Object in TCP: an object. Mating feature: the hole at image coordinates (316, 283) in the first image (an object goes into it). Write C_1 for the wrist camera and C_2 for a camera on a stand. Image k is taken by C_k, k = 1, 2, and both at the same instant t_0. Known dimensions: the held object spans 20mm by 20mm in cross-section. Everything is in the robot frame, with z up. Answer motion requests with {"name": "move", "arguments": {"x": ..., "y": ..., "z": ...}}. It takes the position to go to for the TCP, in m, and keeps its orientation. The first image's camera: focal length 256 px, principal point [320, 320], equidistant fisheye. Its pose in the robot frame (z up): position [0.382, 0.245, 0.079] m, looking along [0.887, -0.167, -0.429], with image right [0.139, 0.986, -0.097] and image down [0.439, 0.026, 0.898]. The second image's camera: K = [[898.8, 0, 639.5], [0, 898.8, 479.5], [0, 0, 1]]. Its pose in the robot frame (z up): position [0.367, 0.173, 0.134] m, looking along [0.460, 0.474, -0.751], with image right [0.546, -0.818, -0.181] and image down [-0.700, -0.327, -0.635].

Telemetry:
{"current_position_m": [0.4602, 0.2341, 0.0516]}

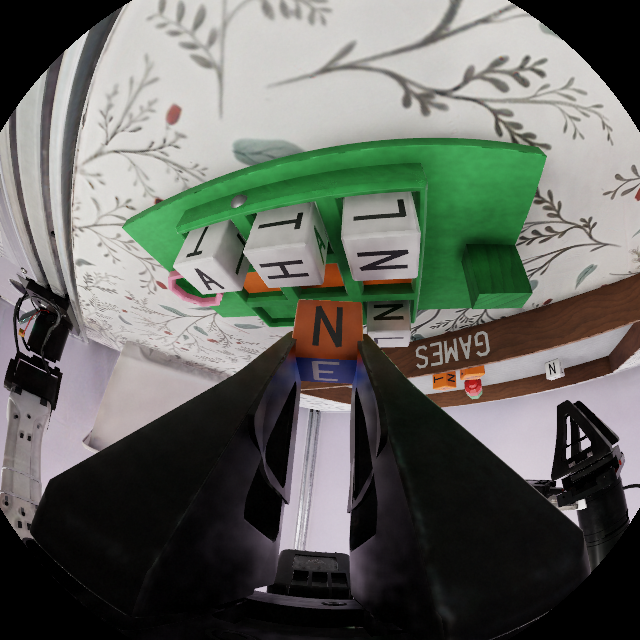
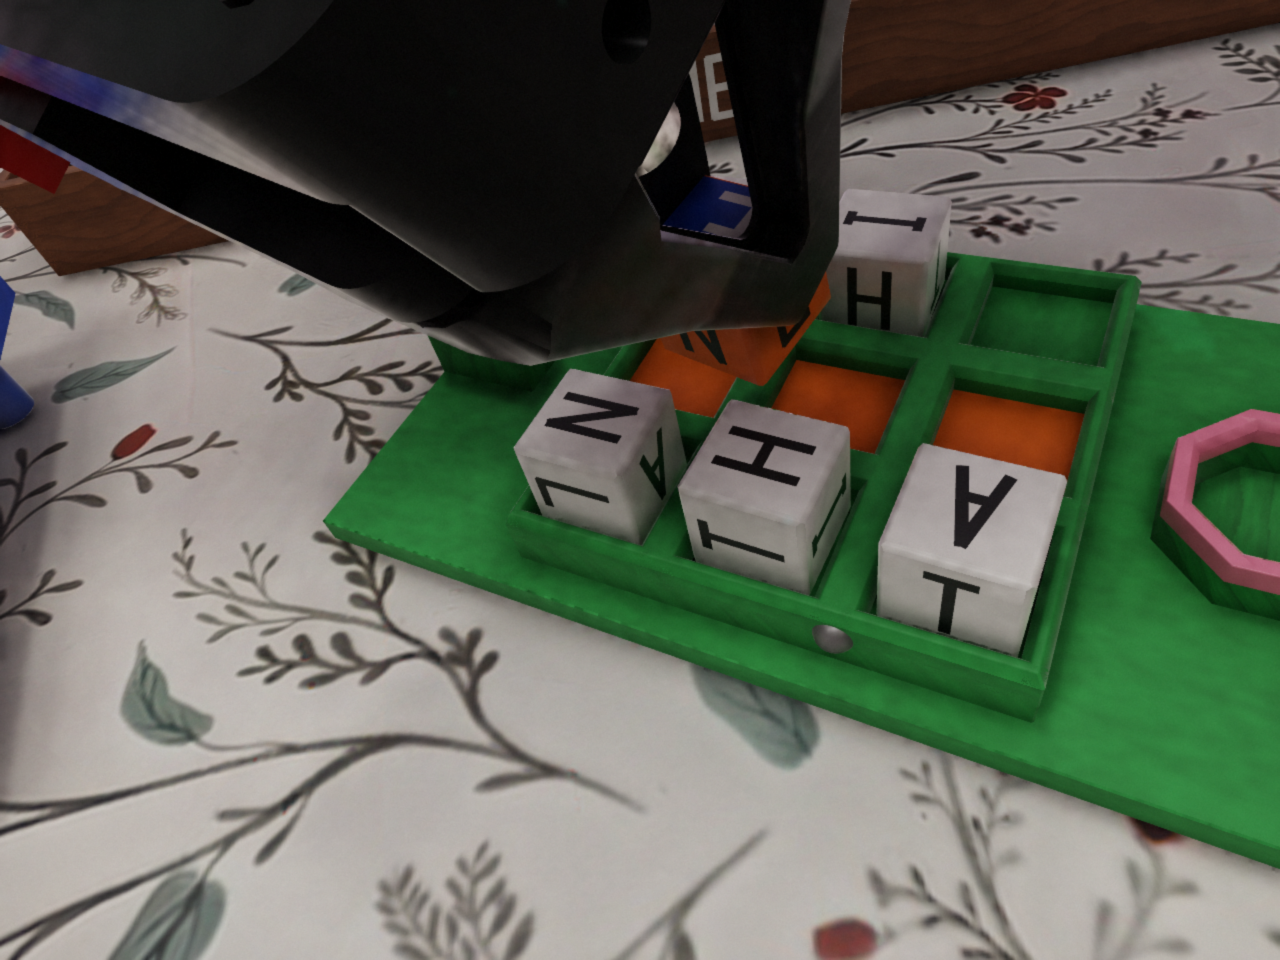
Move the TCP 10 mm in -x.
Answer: {"name": "move", "arguments": {"x": 0.4502, "y": 0.2341, "z": 0.0516}}
